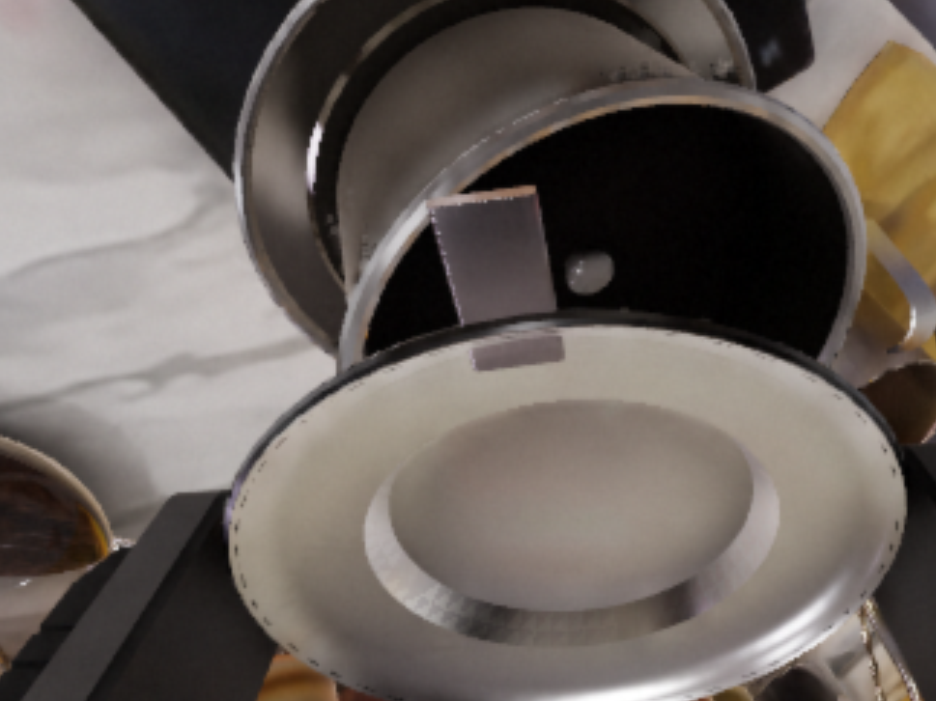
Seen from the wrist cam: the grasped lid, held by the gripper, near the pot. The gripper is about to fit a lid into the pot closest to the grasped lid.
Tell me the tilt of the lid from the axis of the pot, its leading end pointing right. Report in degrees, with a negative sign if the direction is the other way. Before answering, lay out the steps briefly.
Leading end at (573,502)
10 mm back along its center line: (577,577)
If it were straight, that would be at (604,570)
The difference has a component of 27.1 px left
At about 9.29 px/mm, that's 27.1 / 9.29 = 2.9 mm
Its back end leans asin(2.9 / 10) = 17° that way, so its leading end points right
Answer: 17
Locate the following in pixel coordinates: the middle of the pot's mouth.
(632,358)
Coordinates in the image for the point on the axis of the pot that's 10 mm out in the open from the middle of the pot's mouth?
(663,407)
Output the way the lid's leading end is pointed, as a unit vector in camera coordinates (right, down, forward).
[-0.08, -0.64, 0.77]
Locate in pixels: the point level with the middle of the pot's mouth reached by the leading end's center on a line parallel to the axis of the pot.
(534,415)
